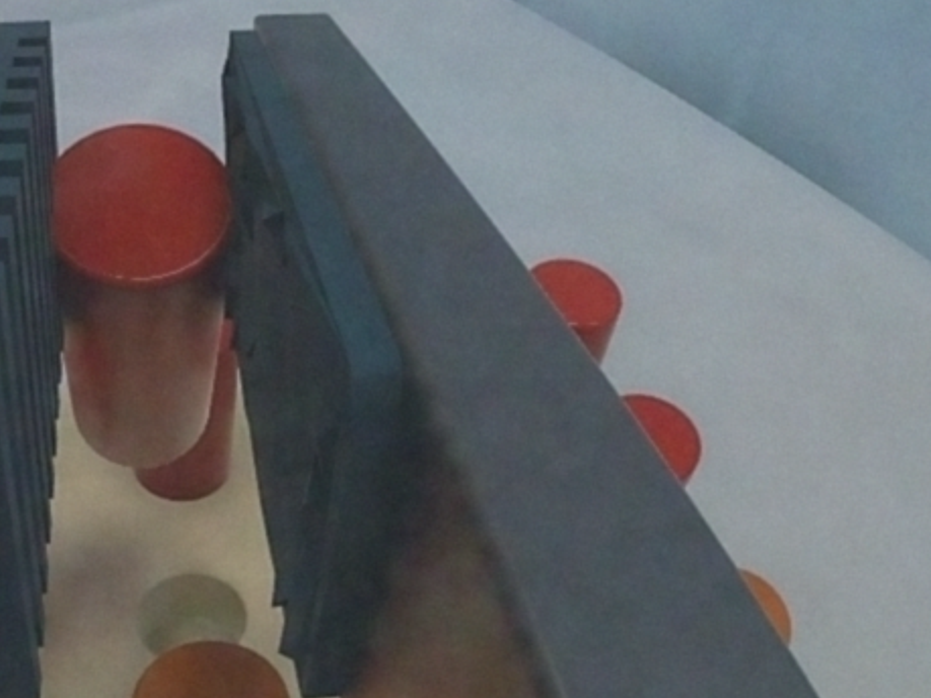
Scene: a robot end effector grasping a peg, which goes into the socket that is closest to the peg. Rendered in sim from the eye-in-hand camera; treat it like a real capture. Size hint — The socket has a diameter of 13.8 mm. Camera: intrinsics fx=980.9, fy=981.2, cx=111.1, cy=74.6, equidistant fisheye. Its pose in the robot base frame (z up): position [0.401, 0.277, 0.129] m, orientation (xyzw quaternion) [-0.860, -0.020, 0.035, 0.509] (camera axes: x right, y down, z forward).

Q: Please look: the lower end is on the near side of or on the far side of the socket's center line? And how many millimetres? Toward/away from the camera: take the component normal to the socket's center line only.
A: 6.4 mm to the far side
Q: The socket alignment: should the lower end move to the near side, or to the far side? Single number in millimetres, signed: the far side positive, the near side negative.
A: -6.4
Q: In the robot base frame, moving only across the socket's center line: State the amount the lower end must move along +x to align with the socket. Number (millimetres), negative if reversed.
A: 6.0
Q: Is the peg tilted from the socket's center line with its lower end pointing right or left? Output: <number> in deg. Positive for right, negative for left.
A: -1
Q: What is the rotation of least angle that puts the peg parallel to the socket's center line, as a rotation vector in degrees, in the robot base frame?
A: [-20, -2, 0]
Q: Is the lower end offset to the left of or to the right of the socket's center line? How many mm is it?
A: 5.8 mm left
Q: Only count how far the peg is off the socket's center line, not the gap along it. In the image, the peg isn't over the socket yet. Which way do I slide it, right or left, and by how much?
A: Right, 5.8 mm
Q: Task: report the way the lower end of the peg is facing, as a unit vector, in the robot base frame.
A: [-0.03, 0.35, -0.94]
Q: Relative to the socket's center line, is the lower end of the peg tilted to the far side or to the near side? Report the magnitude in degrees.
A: 20° to the far side
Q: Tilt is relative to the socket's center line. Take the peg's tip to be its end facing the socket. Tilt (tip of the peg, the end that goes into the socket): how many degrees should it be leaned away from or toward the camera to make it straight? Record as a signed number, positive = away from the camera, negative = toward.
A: -20°
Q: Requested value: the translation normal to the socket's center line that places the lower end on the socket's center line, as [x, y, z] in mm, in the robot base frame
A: [6.0, -6.3, 0.0]
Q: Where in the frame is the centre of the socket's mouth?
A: (191, 617)
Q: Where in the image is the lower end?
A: (141, 406)
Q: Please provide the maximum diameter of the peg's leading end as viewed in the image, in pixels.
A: 135
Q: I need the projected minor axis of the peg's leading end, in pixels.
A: 123
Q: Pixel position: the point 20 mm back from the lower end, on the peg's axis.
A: (139, 324)
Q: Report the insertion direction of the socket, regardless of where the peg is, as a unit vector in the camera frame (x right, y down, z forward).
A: [0.04, 0.88, 0.48]
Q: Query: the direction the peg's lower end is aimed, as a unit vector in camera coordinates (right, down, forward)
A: [0.03, 0.66, 0.75]
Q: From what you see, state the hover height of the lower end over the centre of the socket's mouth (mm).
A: 34.4
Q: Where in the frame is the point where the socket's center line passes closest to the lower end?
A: (197, 452)
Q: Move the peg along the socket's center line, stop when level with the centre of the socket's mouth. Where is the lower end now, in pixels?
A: (146, 576)
